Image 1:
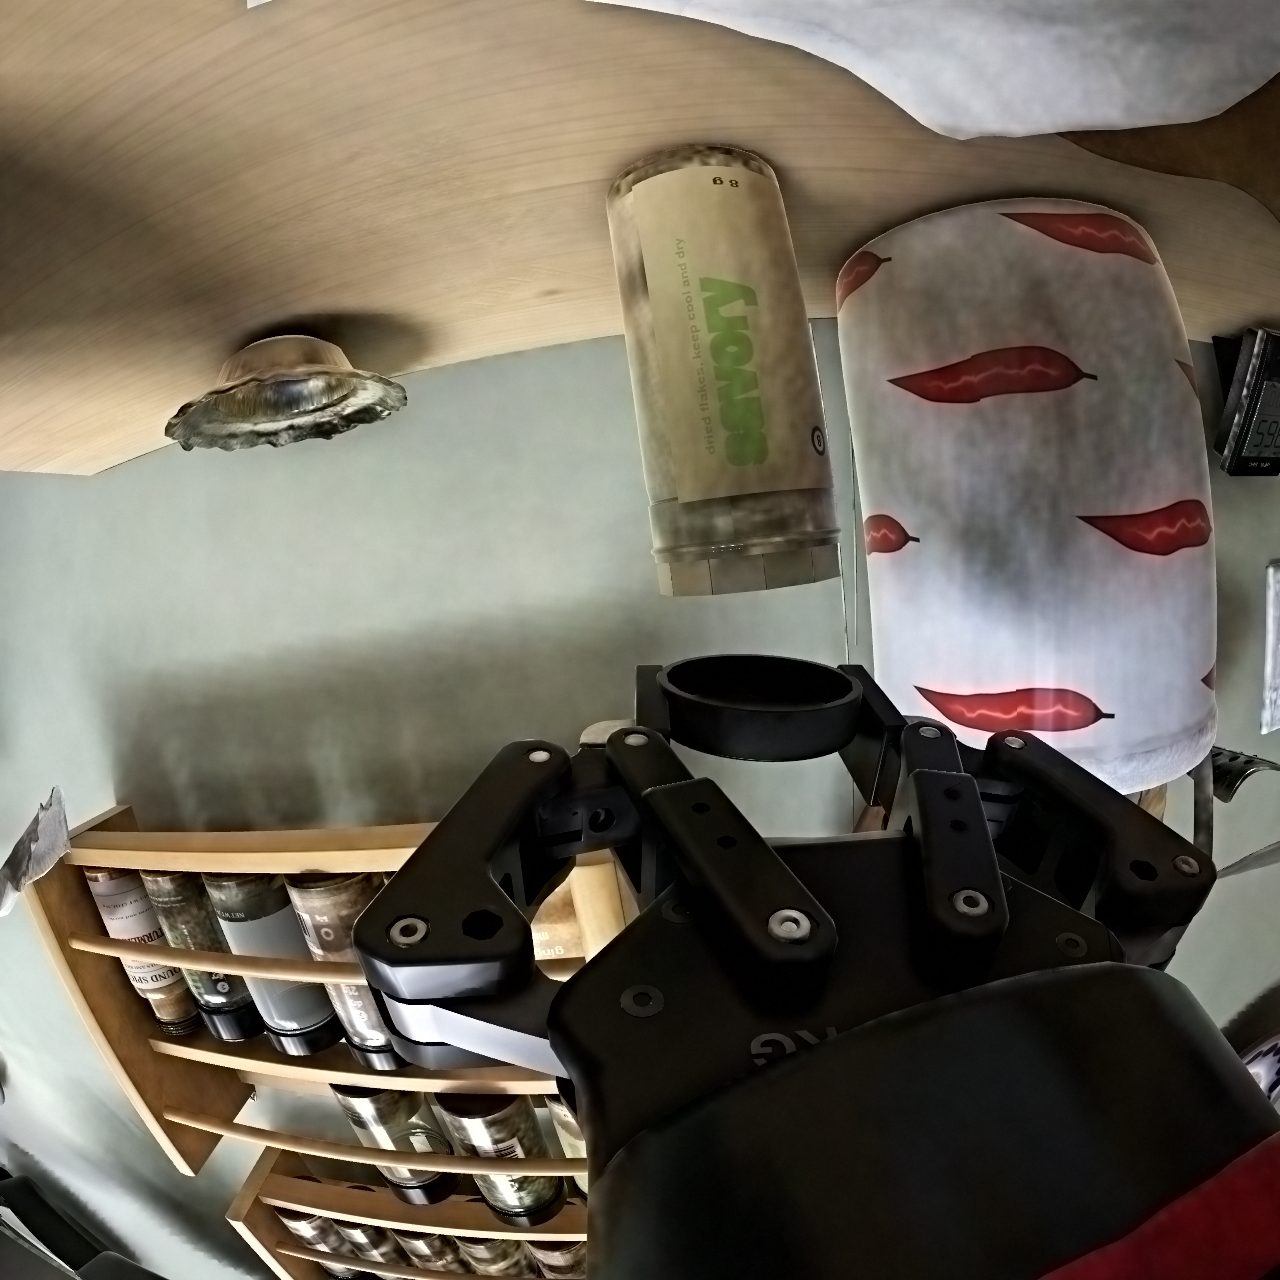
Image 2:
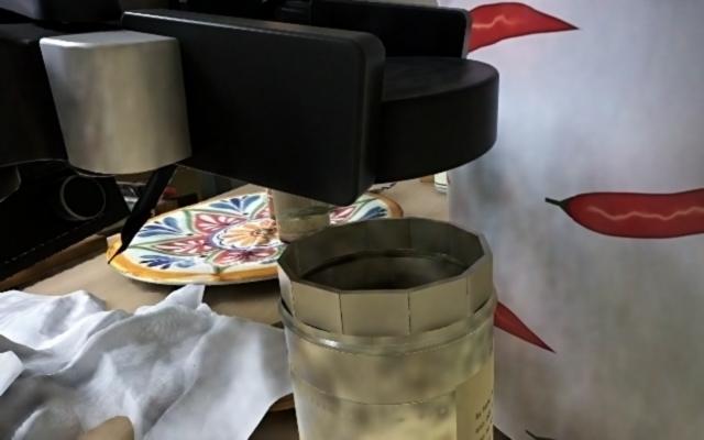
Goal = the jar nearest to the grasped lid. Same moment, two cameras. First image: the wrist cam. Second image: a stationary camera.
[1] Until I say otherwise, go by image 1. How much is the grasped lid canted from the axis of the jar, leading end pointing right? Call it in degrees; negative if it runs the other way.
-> 9.1
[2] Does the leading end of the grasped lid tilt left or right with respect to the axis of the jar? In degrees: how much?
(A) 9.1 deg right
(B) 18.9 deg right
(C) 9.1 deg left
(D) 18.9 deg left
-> A
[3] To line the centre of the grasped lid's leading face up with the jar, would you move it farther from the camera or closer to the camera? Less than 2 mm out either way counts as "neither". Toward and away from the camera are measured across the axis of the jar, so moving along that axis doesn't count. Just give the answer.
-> farther
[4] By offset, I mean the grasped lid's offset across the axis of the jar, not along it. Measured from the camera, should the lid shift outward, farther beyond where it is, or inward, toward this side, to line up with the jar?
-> Outward
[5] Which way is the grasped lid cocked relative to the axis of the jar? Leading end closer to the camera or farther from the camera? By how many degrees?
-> 2.6 deg closer
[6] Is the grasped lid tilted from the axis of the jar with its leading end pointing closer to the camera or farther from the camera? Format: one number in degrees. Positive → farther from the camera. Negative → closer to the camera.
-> -2.6
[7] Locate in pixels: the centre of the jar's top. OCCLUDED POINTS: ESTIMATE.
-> [751, 582]
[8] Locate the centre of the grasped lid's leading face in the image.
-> [760, 678]
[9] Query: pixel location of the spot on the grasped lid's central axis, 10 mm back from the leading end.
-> [757, 717]
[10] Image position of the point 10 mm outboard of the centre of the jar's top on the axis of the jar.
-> [756, 623]
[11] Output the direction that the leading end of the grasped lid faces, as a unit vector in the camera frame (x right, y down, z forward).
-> [0.02, -0.98, -0.22]
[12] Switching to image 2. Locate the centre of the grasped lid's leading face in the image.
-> [362, 137]
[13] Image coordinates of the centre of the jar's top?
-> [382, 247]
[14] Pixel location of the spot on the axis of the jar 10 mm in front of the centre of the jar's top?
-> [379, 201]
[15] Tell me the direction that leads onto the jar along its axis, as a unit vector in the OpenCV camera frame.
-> [0.08, 0.95, 0.29]
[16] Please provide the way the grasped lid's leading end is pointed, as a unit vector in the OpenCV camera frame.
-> [0.08, 0.89, 0.44]
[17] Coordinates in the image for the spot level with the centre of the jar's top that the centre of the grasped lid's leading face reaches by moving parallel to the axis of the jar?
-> [370, 248]
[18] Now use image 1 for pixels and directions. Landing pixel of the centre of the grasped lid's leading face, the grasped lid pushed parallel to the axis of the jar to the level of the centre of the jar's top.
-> [749, 583]
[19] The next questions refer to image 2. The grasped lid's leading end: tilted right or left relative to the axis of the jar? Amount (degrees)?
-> 0.4 deg left
